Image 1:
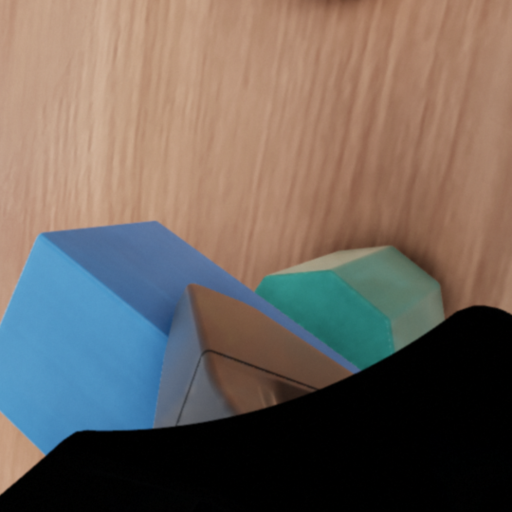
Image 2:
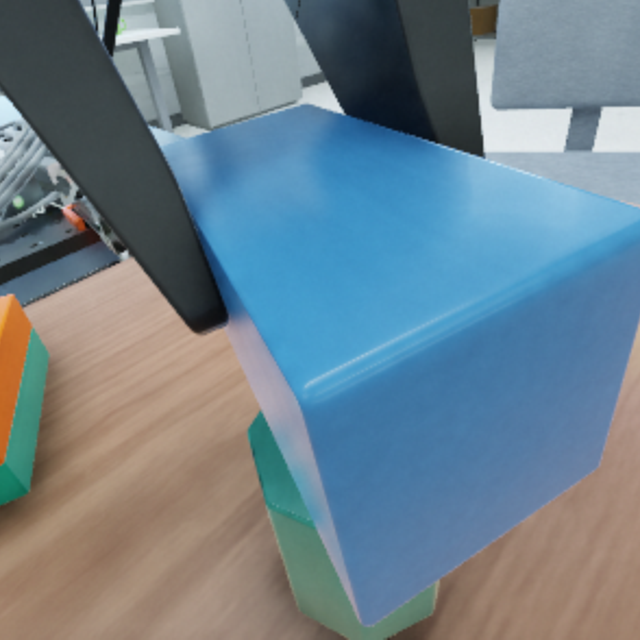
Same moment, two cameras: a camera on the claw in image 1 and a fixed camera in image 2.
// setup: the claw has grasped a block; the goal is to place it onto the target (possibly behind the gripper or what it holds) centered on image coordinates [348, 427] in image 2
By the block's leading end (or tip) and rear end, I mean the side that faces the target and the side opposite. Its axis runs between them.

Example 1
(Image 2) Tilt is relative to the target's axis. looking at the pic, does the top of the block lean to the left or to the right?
left

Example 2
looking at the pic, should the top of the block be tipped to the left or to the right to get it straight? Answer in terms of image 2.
right

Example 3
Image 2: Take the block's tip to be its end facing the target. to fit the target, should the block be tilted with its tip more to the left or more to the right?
left

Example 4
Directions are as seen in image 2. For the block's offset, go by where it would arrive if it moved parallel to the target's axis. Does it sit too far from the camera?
No.
